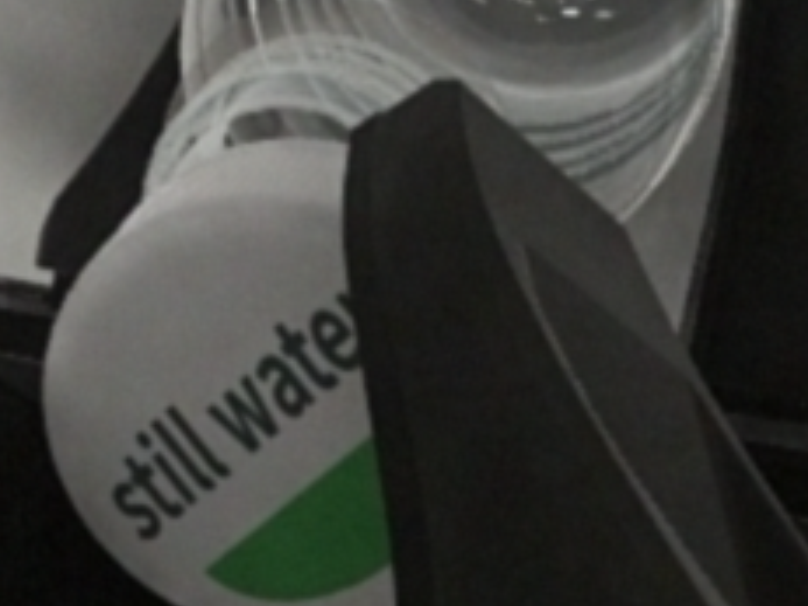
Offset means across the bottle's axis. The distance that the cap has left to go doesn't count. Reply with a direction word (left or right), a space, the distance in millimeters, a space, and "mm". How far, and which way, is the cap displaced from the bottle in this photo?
right 8.1 mm
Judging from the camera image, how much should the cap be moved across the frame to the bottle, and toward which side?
8.1 mm toward the left
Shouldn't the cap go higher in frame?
No
